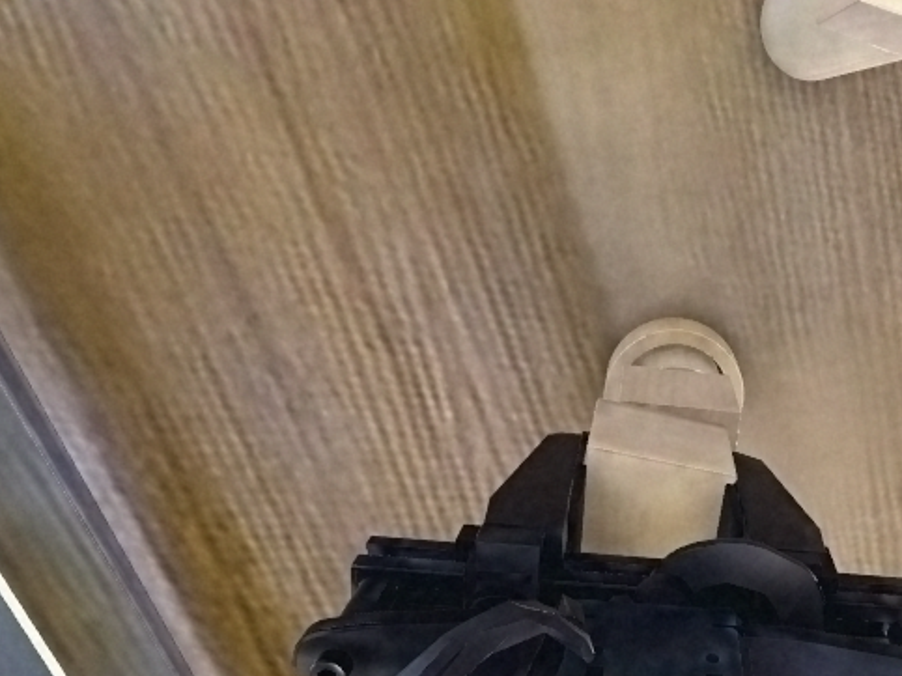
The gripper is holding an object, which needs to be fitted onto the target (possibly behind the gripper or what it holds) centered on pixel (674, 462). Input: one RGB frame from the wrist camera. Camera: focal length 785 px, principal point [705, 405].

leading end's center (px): [649, 466]
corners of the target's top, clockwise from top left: [618, 399], [742, 411], [726, 521], [608, 512]
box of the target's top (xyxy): [608, 399, 742, 521]
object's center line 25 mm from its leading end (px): [647, 515]
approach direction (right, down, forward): [-0.07, -0.34, 0.94]
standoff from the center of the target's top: 2.3 mm
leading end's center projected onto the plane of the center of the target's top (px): [649, 462]
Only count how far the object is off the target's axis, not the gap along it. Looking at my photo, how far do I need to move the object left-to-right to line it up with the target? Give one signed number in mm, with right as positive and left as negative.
+6.0 mm
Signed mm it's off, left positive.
6.0 mm
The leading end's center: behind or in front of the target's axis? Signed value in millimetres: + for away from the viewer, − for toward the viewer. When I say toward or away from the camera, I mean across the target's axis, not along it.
-0.3
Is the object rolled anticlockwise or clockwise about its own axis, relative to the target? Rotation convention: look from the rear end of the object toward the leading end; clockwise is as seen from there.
clockwise
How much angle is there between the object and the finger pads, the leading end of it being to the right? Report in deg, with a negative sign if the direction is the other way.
0
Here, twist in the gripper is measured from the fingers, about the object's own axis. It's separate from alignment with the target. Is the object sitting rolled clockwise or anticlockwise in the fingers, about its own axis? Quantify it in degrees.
clockwise, 7°
